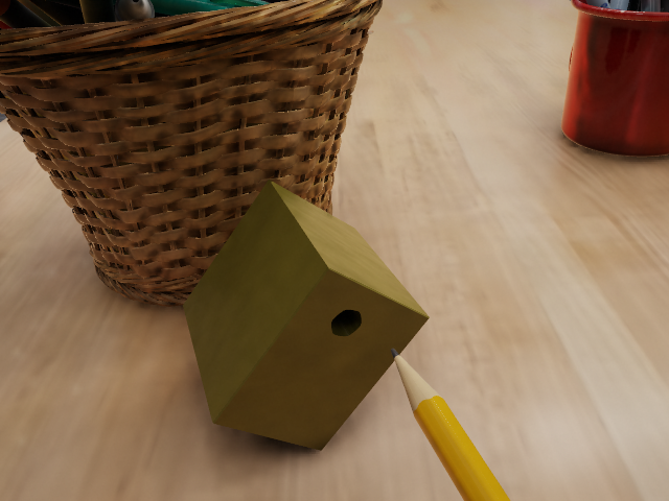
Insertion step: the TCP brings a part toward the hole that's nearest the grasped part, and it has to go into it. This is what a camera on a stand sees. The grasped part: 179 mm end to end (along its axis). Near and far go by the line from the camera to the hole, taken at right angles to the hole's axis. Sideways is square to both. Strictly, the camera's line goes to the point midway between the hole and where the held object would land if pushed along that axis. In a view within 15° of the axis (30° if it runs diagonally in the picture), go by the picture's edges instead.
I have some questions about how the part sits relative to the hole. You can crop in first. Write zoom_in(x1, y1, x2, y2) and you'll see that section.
zoom_in(260, 210, 530, 480)
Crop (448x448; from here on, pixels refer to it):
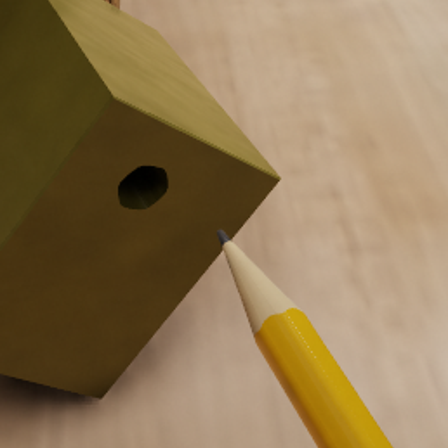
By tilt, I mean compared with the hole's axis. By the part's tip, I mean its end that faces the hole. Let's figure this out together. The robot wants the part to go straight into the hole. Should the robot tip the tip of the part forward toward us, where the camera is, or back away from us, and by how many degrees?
Back away from us, 7 degrees.
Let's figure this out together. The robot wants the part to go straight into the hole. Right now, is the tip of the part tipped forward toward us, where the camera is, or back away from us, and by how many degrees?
Forward toward us, 7 degrees.
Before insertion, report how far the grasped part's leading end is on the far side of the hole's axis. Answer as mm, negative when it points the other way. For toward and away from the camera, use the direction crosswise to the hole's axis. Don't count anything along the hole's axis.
-4.5
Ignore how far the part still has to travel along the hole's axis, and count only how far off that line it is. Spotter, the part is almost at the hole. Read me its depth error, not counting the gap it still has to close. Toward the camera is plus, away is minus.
+4.5 mm
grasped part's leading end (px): (218, 229)
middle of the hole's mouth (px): (143, 187)
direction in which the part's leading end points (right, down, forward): [-0.37, -0.59, 0.72]
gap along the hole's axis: 20.6 mm
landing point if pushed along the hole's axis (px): (162, 150)
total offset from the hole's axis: 7.5 mm
